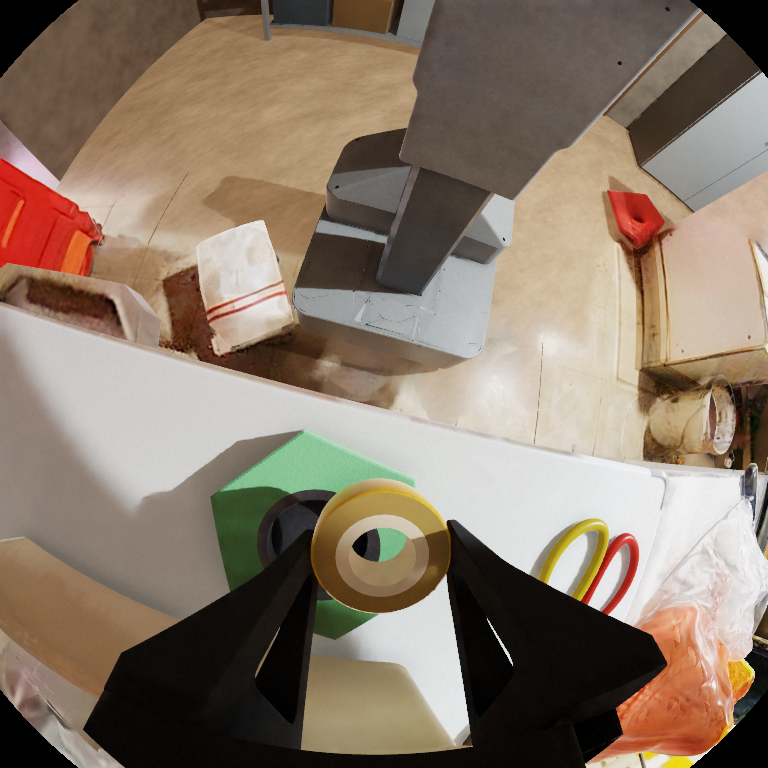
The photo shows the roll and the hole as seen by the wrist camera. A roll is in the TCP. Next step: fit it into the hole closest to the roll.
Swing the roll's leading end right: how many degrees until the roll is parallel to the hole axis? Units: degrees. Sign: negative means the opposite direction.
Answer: -3
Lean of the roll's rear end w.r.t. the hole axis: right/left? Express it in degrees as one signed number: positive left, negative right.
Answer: 3
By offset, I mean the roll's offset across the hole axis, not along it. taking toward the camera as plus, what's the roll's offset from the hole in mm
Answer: +13.8 mm
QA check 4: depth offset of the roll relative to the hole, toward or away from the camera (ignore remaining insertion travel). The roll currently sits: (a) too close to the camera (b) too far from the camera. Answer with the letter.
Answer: a
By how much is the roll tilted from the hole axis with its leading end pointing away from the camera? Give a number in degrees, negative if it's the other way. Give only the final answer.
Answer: 0
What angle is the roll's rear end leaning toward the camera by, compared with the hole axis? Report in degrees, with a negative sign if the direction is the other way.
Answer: 0
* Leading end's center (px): (378, 536)
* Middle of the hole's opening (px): (318, 548)
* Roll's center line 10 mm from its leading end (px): (380, 547)
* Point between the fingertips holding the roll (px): (380, 539)
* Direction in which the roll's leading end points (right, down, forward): [-0.09, 0.08, 0.99]
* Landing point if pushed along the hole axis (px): (370, 515)
